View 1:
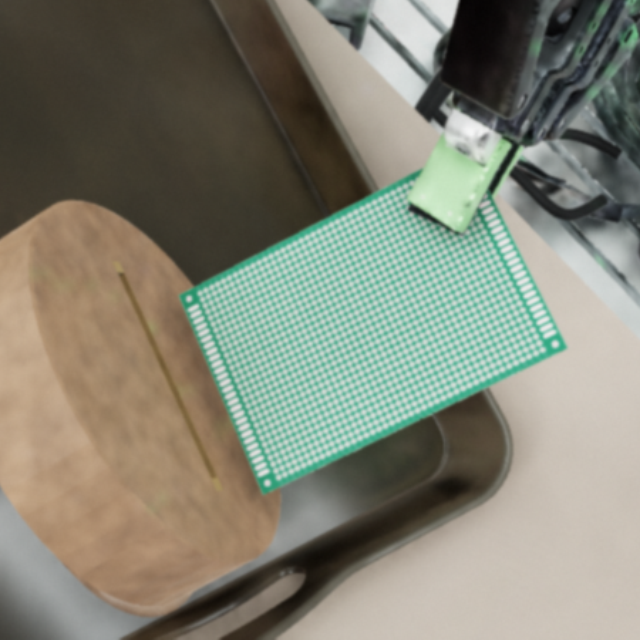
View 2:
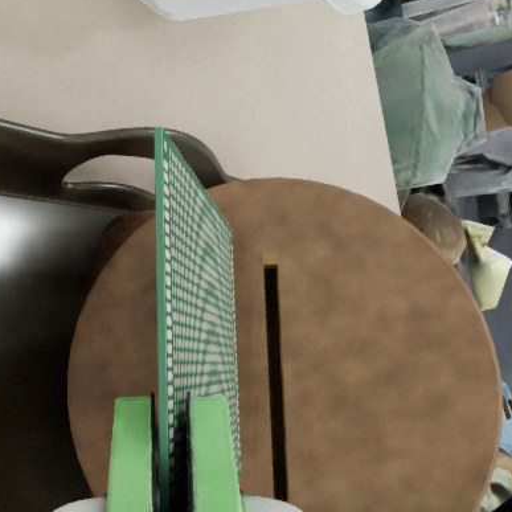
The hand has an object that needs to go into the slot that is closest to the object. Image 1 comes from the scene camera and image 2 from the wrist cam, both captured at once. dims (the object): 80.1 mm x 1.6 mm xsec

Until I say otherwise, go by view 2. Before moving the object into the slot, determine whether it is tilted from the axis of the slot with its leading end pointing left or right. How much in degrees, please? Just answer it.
5° right
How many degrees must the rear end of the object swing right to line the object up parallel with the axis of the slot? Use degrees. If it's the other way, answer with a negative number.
+5
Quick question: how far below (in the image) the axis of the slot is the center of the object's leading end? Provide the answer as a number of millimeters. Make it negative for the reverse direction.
-13
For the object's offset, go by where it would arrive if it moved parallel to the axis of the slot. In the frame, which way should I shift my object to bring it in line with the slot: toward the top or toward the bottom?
bottom
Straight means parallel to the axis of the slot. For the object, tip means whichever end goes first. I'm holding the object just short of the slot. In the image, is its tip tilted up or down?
Down
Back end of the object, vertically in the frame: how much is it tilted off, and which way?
2°, up
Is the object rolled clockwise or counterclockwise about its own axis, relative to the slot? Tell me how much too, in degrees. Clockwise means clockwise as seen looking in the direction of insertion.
0°
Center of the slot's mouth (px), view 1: (166, 373)
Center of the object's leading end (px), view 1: (220, 393)
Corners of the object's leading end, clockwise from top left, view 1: (178, 295), (180, 295), (264, 494), (262, 494)
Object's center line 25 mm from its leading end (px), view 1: (279, 363)
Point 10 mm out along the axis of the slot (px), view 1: (188, 359)
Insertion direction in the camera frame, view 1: [-0.83, 0.50, 0.26]
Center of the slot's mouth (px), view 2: (276, 387)
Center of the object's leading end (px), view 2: (234, 347)
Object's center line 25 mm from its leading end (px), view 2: (224, 345)
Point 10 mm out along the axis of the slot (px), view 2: (277, 389)
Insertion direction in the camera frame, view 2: [0.14, 0.18, 0.97]
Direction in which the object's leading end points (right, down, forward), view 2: [0.23, 0.21, 0.95]
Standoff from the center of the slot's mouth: 10 mm
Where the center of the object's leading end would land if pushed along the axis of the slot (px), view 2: (234, 347)
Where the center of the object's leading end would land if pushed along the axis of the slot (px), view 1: (198, 405)
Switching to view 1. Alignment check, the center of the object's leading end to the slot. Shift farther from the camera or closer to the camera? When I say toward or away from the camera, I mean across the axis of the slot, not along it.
Closer
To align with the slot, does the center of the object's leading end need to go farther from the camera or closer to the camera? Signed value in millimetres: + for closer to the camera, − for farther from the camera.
+10
